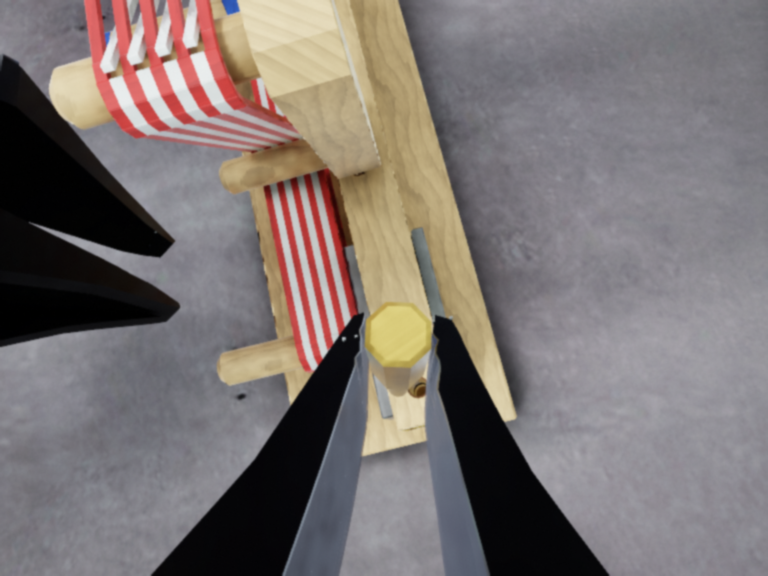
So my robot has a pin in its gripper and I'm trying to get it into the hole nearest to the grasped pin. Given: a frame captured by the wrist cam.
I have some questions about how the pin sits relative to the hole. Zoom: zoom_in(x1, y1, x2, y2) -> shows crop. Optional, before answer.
zoom_in(360, 360, 460, 460)
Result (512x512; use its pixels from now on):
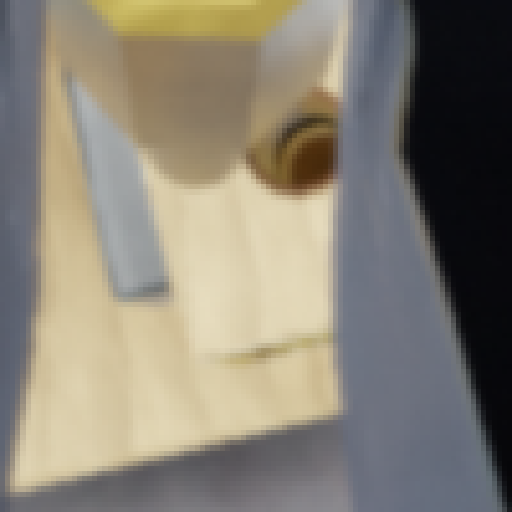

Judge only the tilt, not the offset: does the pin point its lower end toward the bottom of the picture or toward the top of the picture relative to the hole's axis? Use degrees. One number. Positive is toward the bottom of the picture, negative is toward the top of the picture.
3

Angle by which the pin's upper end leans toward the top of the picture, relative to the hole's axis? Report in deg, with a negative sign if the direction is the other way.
3

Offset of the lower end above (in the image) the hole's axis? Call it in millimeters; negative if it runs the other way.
-2.5

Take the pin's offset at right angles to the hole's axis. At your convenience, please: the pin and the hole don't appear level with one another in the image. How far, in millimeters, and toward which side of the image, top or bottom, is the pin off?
Toward the bottom, 2.5 mm

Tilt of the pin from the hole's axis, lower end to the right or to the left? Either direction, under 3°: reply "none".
Left

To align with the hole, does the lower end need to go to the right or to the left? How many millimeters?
Right, 3.5 mm

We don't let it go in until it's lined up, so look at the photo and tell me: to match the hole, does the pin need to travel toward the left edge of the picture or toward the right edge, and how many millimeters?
Toward the right edge, 3.5 mm
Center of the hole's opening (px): (296, 137)
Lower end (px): (196, 138)
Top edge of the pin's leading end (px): (196, 85)
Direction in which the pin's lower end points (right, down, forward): [0.02, 0.28, 0.96]

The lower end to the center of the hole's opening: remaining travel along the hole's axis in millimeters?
Hard to tell from nearly end-on: about 34 to 57 mm. A look from the side would help.
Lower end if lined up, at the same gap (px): (256, 93)
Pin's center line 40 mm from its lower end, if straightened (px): (113, 76)
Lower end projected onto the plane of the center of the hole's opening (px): (247, 175)
